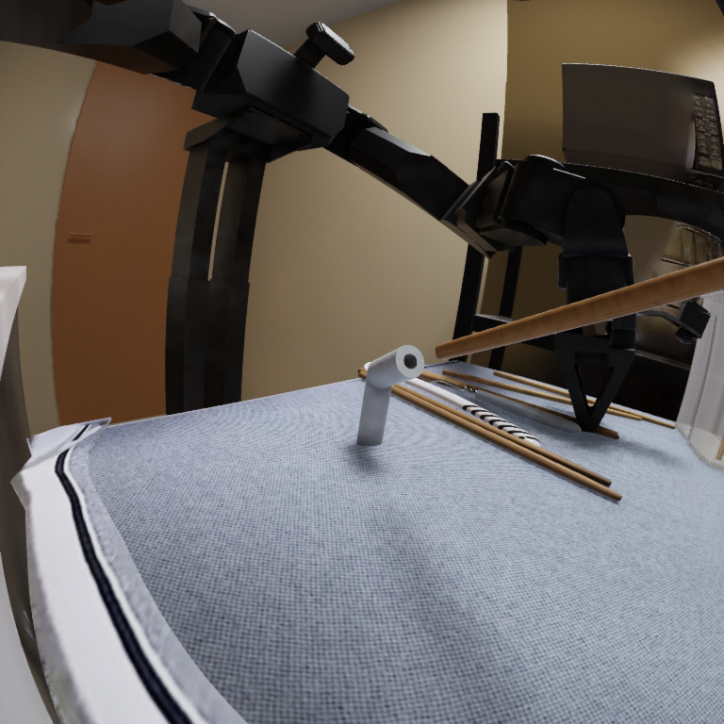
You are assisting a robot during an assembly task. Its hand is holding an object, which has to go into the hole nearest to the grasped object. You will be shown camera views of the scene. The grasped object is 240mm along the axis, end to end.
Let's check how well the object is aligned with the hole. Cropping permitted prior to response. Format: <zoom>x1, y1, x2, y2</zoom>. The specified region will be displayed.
<zoom>360, 290, 510, 440</zoom>
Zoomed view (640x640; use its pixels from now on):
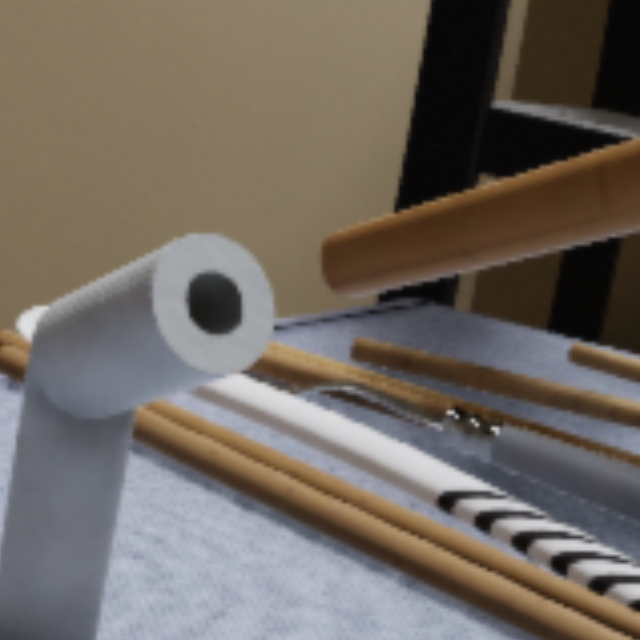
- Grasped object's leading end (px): (344, 265)
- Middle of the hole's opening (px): (214, 303)
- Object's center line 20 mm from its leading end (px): (489, 225)
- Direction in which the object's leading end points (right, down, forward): [-0.42, 0.14, 0.90]
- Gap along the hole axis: 28.6 mm
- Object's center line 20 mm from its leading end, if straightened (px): (486, 206)
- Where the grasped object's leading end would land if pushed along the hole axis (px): (186, 328)
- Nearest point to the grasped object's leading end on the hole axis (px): (373, 236)

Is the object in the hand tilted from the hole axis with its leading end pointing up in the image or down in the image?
Up

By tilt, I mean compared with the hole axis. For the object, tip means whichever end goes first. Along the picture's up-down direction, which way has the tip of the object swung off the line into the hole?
Upward

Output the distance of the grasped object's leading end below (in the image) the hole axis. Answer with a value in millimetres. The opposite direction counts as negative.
1.4

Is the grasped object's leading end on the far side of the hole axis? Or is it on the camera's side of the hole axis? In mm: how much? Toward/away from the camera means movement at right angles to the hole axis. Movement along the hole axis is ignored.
4.7 mm to the camera's side

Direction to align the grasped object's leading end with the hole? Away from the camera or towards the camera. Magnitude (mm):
4.7 mm away
